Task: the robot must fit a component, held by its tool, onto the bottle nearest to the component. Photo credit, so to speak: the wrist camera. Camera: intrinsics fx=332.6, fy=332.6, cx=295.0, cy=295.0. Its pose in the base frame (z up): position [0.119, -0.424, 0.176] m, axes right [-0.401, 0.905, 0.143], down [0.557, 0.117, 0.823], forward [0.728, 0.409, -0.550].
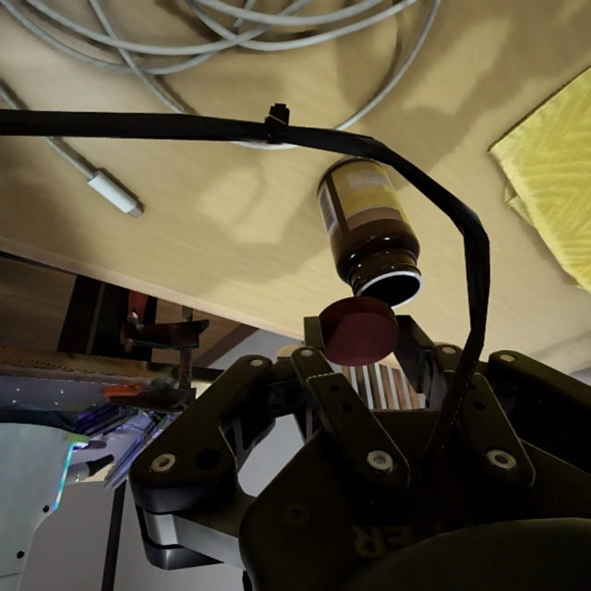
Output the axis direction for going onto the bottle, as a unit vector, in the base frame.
[0.00, 0.00, -1.00]
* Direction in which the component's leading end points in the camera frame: [-0.01, -0.66, 0.75]
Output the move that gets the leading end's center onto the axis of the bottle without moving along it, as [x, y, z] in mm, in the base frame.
[-14.1, 16.4, 0.0]
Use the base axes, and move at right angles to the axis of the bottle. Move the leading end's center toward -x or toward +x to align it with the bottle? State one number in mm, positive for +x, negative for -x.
-14
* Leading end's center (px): (355, 326)
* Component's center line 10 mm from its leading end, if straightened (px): (359, 343)
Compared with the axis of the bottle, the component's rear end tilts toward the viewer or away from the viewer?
Toward
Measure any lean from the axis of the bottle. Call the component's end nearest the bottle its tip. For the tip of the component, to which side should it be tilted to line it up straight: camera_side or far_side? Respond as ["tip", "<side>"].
["tip", "camera_side"]
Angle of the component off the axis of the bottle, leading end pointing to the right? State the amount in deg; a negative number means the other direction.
2
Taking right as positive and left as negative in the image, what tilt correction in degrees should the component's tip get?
-2°
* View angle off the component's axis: 47°
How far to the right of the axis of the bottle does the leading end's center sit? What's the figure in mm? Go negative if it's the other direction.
-22
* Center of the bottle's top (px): (389, 293)
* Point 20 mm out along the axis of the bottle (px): (401, 327)
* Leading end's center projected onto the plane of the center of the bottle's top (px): (349, 304)
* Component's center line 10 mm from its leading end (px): (358, 341)
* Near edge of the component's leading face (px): (344, 297)
